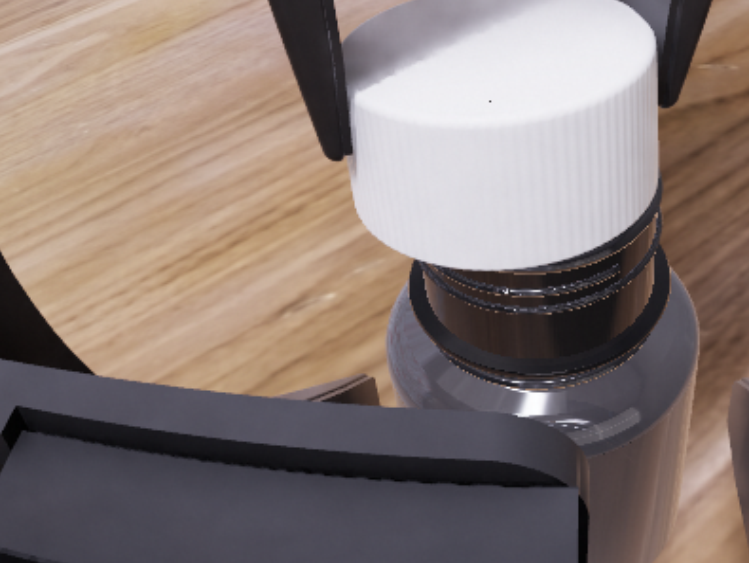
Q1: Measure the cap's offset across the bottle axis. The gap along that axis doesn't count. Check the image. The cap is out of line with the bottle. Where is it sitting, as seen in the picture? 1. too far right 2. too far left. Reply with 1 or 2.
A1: 2

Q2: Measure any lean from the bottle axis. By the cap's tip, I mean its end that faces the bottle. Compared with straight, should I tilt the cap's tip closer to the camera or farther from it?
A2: Farther from the camera.

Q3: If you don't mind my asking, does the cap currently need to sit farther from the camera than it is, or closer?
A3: farther

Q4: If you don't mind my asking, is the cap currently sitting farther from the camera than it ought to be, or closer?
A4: closer
